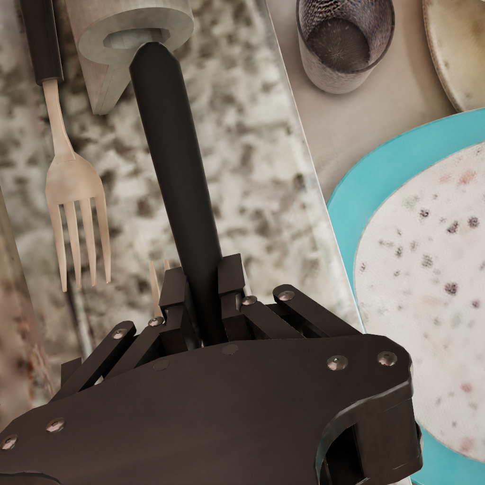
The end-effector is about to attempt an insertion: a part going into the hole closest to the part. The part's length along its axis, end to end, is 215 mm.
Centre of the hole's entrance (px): (137,38)
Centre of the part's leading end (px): (150,47)
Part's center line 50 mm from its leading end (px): (187,200)
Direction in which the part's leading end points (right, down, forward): [-0.24, -0.97, 0.07]
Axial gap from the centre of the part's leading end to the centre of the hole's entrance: 1.8 mm
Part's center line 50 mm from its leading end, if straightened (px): (190,199)
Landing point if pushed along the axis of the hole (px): (148,42)
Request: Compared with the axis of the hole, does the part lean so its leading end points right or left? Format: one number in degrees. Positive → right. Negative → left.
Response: 1
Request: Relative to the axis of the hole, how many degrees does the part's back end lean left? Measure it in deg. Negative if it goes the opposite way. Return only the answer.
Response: 1
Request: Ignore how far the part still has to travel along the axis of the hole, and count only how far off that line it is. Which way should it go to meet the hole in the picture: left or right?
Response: Left
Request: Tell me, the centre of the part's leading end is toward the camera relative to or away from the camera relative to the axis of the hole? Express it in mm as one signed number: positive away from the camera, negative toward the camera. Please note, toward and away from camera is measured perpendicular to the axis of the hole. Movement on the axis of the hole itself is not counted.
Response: 4.3
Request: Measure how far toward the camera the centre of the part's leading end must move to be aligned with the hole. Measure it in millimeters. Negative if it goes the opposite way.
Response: 4.3
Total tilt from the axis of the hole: 1 deg
